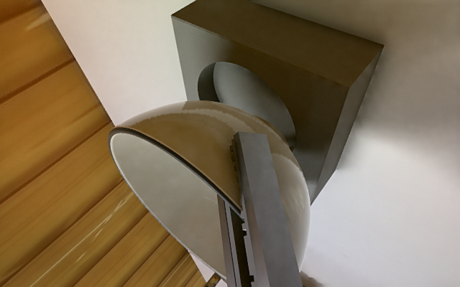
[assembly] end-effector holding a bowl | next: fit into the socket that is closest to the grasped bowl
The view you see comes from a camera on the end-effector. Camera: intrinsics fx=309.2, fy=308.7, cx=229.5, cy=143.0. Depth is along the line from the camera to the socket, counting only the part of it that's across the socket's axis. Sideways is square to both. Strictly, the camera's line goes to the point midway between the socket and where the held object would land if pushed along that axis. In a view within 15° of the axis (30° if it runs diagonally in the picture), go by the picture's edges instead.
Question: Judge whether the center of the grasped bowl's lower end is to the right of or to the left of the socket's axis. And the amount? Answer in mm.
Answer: Right, 19.3 mm
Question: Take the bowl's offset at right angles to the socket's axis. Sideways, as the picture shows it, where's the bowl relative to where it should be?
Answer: Too far right
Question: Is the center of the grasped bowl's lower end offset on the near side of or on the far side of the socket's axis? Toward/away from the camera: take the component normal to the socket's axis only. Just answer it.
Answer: Near side
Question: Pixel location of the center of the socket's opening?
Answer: (242, 116)
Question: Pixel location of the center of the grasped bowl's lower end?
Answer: (261, 141)
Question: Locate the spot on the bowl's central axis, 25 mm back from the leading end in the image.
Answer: (236, 169)
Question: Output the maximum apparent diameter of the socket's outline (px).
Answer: 122 px
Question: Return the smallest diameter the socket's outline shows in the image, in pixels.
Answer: 70 px
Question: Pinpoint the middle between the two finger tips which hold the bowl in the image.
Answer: (238, 146)
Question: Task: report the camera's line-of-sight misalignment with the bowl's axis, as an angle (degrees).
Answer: 57°
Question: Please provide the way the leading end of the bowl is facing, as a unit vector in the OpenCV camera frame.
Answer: [0.62, -0.62, 0.49]
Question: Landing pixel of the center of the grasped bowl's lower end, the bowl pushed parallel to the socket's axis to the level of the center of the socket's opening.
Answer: (272, 129)
